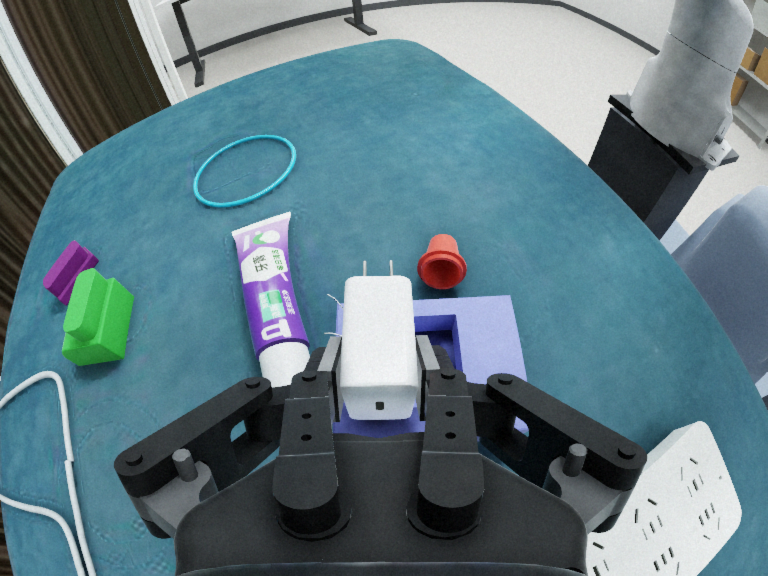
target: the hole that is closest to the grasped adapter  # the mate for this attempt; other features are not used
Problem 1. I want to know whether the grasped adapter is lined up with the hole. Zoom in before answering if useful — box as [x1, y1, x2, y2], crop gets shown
[210, 250, 520, 560]
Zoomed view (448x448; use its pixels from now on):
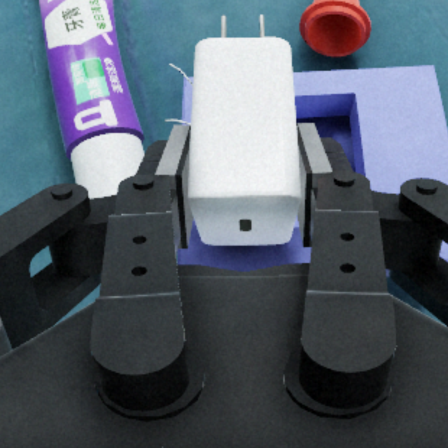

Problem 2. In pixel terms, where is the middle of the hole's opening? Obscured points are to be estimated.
(321, 157)

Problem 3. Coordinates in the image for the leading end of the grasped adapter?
(245, 178)

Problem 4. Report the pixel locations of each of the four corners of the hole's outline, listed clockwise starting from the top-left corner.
(276, 96), (355, 92), (370, 222), (283, 228)

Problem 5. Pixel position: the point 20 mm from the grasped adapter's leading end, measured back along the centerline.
(244, 154)

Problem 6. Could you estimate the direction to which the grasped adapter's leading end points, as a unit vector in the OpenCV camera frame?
[0.00, 0.59, 0.81]

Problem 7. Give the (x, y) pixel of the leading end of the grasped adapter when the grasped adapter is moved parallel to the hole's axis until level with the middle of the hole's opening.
(246, 181)

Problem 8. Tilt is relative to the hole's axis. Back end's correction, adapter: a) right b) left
b

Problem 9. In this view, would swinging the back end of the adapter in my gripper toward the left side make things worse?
No

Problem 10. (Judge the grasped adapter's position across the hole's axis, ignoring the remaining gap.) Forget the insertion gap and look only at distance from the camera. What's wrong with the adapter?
Too close to the camera.

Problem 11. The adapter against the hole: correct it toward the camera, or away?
away

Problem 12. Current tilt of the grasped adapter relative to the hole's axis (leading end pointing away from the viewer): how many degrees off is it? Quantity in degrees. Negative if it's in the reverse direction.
-5

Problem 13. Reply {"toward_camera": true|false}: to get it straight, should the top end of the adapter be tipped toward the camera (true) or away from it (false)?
{"toward_camera": true}
